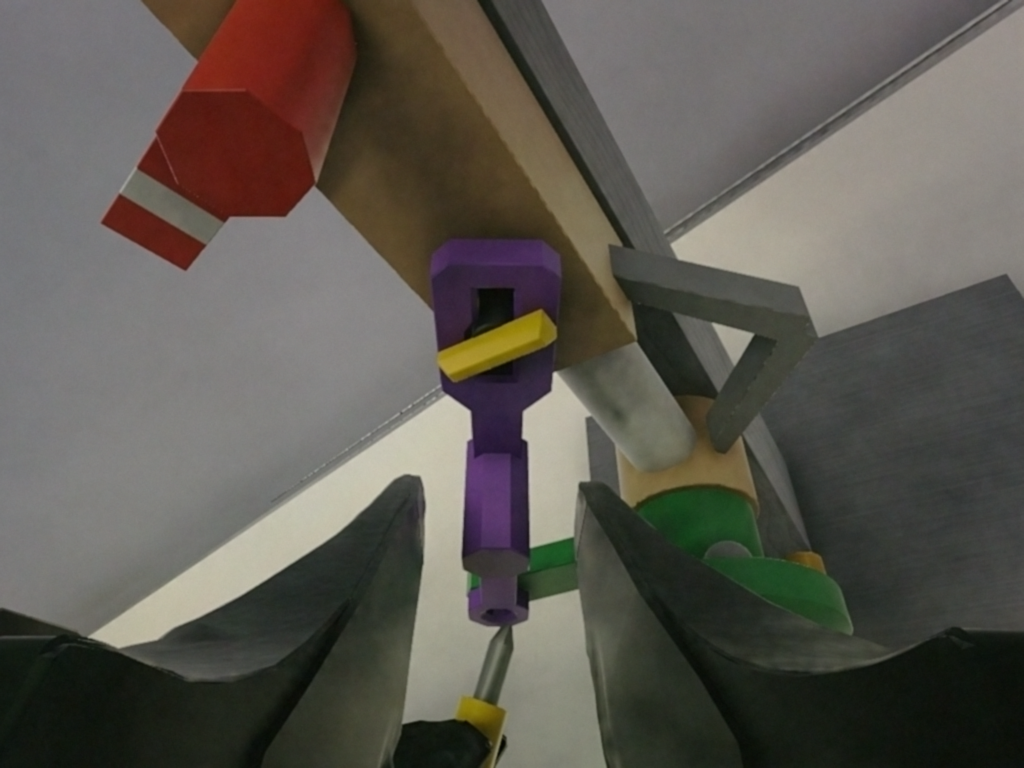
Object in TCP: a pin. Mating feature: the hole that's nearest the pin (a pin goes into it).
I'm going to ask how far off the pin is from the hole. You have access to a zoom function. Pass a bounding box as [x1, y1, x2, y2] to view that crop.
[420, 600, 560, 740]
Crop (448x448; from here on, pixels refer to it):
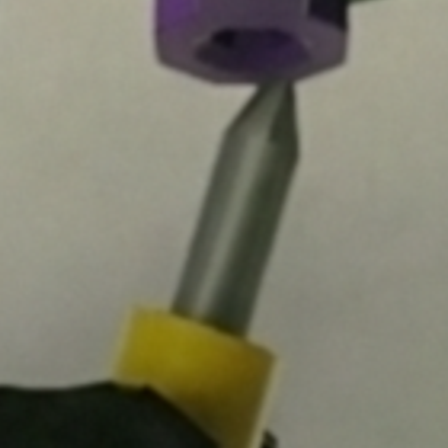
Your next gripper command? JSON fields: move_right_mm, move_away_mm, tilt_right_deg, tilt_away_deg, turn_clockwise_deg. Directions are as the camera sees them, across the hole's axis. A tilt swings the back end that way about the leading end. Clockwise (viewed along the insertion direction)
{"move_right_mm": -2.8, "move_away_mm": -1.2, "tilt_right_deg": 17, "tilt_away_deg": -12, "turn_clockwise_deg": 0}
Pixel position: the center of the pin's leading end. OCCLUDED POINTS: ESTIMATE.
(281, 78)
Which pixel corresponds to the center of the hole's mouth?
(251, 49)
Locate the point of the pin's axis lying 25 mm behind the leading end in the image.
(196, 366)
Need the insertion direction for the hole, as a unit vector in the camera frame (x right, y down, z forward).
[-0.01, -0.76, 0.65]
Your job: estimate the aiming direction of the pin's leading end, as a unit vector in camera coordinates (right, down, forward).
[0.29, -0.85, 0.45]
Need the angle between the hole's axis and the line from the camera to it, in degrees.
68°
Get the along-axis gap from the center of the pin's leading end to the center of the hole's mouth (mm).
2 mm
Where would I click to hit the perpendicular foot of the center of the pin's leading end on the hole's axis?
(251, 73)
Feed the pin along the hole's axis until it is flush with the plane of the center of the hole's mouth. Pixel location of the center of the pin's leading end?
(281, 54)
